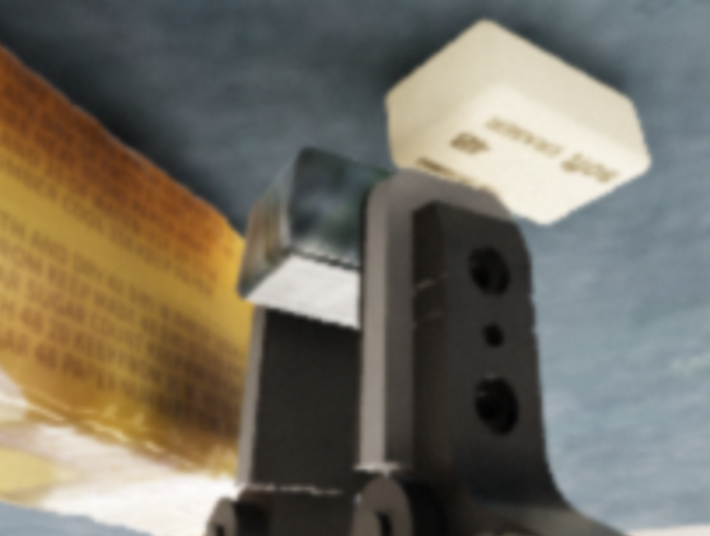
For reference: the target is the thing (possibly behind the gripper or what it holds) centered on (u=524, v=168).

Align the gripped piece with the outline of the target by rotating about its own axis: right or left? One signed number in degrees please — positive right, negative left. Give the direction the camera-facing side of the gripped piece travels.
15
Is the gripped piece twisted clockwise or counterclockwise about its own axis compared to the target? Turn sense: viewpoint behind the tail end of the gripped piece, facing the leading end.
Counterclockwise
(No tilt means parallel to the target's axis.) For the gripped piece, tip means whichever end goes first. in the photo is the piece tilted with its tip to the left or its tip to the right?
right
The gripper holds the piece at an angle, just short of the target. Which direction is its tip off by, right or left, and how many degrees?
Right, 10 degrees
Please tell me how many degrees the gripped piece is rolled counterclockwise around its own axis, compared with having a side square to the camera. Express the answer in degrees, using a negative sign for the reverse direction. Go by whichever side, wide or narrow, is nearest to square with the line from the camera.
-22
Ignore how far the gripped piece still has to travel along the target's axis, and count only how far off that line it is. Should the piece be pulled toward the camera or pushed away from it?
pushed
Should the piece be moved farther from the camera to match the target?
Yes
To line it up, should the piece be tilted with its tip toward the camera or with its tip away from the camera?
Tilt it 3° with its tip away from the camera.
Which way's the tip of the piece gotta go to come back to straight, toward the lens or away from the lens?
Away
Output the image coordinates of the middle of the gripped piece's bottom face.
[378, 204]
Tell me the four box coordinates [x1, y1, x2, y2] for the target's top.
[388, 90, 655, 229]
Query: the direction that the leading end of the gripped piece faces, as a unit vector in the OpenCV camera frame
[0.11, -0.83, 0.55]
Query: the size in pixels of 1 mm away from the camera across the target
3.1
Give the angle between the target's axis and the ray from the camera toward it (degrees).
59
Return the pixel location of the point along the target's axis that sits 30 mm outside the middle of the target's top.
[557, 338]
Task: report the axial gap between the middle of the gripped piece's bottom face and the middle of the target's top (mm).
8.3
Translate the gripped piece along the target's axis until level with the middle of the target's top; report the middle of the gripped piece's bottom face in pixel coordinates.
[375, 161]
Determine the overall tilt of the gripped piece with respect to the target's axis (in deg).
10
